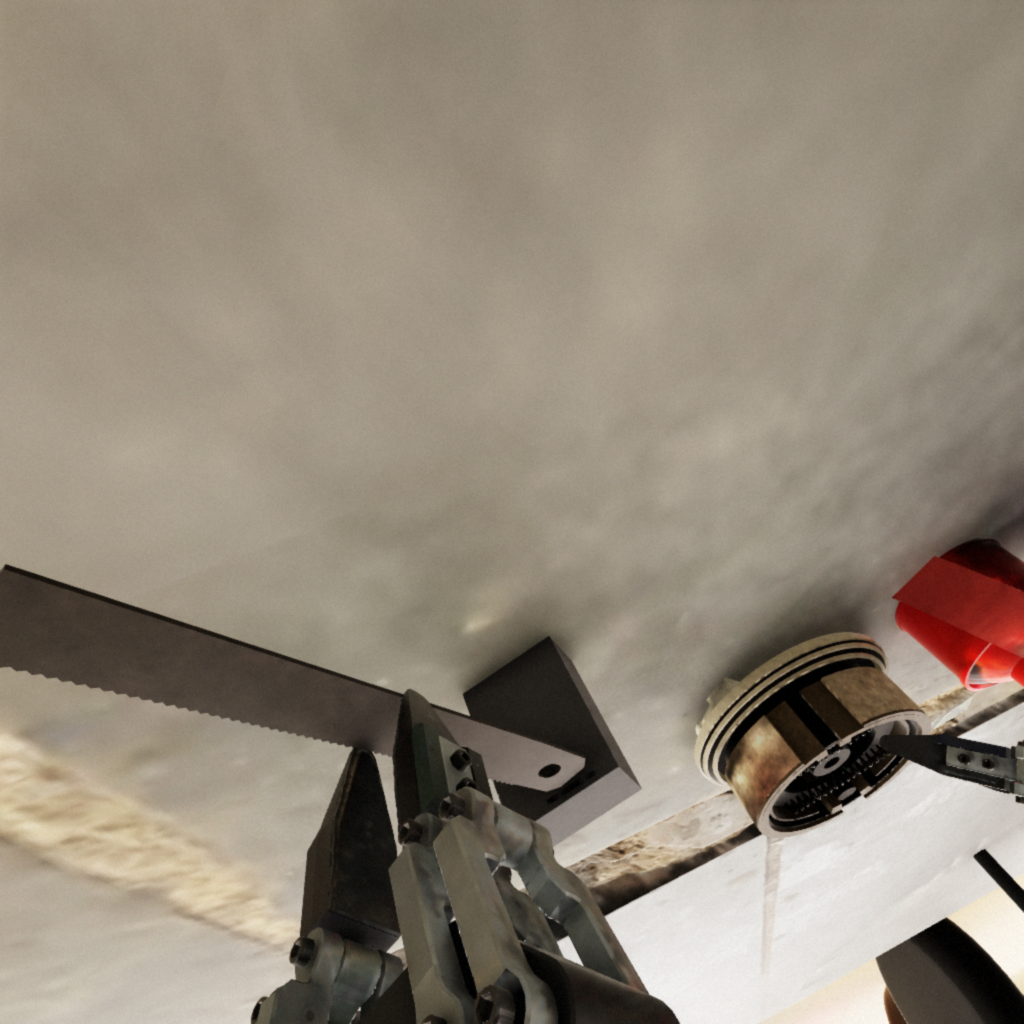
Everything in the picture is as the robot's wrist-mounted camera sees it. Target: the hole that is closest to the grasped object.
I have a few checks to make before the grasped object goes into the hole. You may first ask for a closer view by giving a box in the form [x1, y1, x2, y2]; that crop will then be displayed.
[440, 670, 630, 860]
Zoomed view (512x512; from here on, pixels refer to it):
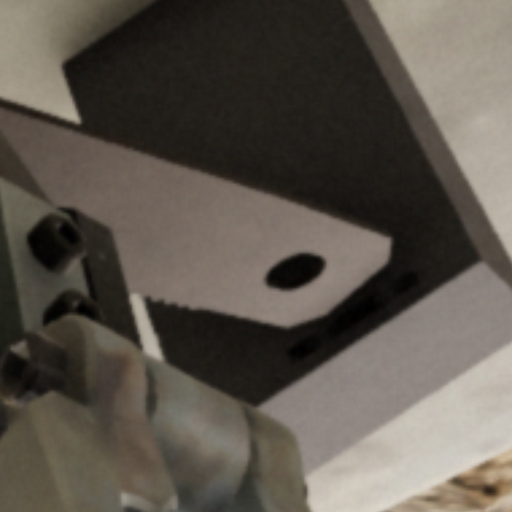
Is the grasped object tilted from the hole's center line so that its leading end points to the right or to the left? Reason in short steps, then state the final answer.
Leading end at [354, 284]
50 mm back along its center line: [158, 229]
If it were straight, that would be at [211, 167]
The difference has a component of 57.9 px to the left
At about 6.46 px/mm, that's 57.9 / 6.46 = 9.0 mm
Its tail end leans asin(9.0 / 50) = 10° that way, so its leading end points to the right
=> Right
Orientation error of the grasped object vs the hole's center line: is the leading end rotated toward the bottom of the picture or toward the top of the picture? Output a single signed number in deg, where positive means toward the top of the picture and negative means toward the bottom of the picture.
8
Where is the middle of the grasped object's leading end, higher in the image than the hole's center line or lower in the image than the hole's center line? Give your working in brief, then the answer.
Leading end at [354, 284], hole at [352, 316]
Gap along the axis ≈ 4.7 mm
Pushed straight in, it lands at [366, 293]
Its miss has a component of 20.4 px toward the top of the picture
Scale that way ≈ 6.42 px/mm
Offset = 20.4 / 6.42 = 3.2 mm
=> Higher
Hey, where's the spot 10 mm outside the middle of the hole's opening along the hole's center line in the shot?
[327, 296]
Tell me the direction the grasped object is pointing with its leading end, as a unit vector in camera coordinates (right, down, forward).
[0.61, 0.43, 0.66]
